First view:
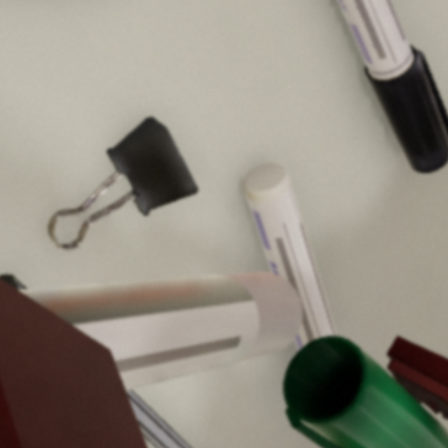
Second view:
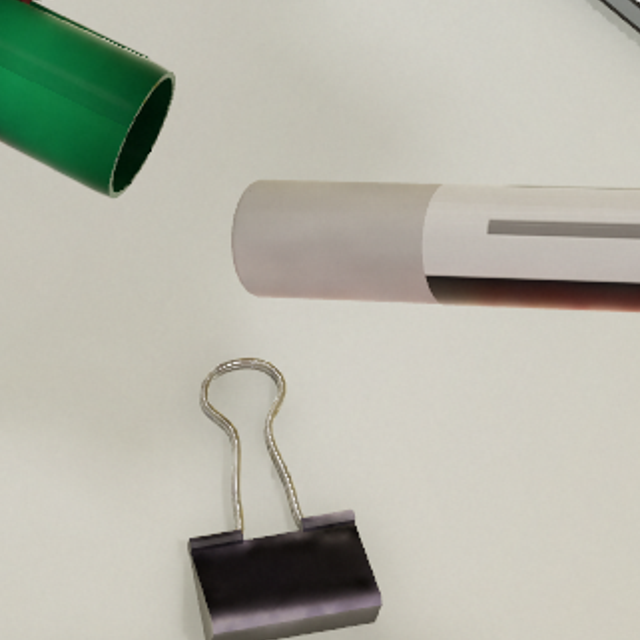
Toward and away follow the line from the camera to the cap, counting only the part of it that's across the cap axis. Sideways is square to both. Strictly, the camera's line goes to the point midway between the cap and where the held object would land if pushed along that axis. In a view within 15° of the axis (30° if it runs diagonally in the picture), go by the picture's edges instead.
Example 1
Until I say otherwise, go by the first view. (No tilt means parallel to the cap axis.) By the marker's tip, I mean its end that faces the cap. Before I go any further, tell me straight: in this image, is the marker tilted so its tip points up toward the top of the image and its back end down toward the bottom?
Yes

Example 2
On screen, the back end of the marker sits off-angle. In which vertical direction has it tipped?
Down

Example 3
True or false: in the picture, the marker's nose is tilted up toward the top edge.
True

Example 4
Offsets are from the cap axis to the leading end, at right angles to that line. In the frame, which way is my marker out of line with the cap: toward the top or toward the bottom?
top

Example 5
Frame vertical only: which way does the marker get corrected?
Toward the bottom

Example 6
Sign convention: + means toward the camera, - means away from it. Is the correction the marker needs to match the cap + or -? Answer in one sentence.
The correction is +.

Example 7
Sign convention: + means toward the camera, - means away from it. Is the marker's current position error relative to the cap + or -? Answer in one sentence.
The error is -.

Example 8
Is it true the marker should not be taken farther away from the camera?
Yes

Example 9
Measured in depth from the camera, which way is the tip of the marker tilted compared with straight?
Away from the camera

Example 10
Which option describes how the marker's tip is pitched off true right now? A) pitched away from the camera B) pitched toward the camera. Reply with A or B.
A

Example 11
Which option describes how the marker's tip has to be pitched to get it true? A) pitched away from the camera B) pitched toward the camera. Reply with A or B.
B
